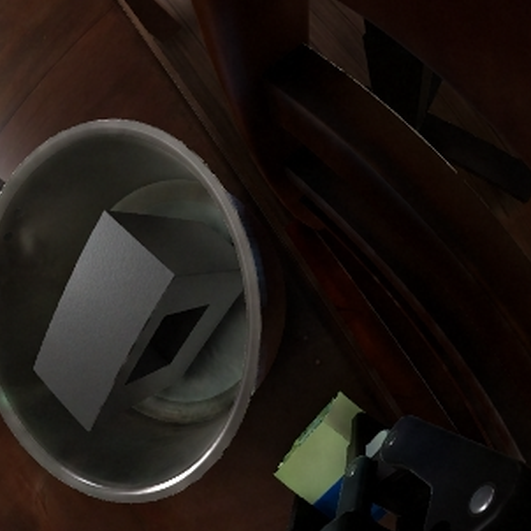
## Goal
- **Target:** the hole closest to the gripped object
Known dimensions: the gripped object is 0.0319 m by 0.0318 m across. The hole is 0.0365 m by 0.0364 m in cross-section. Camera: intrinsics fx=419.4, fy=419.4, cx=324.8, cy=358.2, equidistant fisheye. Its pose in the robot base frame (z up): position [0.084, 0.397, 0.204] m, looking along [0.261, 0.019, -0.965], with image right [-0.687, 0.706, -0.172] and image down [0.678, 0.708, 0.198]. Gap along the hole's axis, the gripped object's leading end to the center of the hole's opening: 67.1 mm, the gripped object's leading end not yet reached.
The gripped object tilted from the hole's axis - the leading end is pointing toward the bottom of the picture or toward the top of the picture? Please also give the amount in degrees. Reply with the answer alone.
Down, 1°
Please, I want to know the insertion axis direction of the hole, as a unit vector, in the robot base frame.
[0.08, -1.00, 0.00]
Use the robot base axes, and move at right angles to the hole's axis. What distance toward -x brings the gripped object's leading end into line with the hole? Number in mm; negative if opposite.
-10.6
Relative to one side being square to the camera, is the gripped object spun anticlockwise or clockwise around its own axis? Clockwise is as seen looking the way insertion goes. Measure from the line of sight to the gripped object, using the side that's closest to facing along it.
Anticlockwise
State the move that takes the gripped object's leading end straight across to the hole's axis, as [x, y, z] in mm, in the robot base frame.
[10.6, 0.8, 3.0]
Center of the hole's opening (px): (167, 343)
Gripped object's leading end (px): (307, 431)
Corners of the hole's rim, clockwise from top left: (164, 315), (210, 304), (170, 364), (123, 386)
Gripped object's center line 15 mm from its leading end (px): (336, 455)
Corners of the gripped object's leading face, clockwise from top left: (340, 391), (323, 420), (273, 475), (296, 440)
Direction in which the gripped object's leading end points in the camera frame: [-0.77, -0.64, 0.00]
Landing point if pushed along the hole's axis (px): (184, 322)
